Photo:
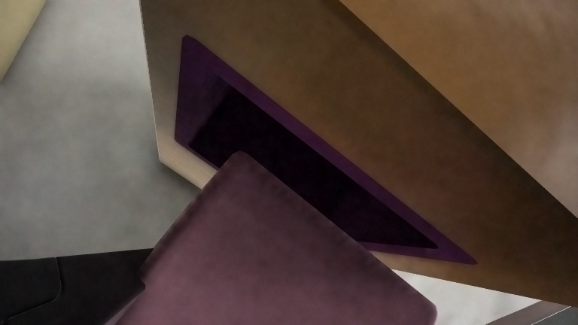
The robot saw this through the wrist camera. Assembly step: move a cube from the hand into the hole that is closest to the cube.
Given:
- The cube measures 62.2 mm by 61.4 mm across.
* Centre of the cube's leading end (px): x=291, y=239
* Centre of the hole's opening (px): x=283, y=184
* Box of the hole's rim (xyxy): [187, 67, 443, 249]
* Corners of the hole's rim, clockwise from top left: x=207, y=67, x=443, y=249, x=317, y=237, x=187, y=145
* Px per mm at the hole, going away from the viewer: 1.0
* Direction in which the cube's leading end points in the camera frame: [0.50, -0.73, 0.47]
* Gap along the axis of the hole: 11.1 mm
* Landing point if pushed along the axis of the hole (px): x=308, y=209

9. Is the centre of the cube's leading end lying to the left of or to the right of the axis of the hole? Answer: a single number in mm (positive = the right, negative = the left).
+10.6

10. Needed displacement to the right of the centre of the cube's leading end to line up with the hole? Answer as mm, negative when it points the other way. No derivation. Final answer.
-10.6

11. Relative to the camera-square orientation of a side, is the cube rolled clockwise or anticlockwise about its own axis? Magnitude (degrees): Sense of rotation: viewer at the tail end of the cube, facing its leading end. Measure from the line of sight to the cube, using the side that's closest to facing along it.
Clockwise, 19°

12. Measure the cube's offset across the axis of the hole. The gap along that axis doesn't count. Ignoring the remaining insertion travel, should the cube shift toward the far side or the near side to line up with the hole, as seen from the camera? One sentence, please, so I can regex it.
It should shift toward the near side.

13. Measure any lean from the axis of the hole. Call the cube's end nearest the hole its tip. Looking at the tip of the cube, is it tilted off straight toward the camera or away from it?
Away

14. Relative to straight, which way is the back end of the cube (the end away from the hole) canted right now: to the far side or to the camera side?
Camera side

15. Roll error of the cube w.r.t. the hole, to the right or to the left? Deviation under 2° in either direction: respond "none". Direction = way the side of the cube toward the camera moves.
none
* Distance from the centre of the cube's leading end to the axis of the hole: 13.8 mm
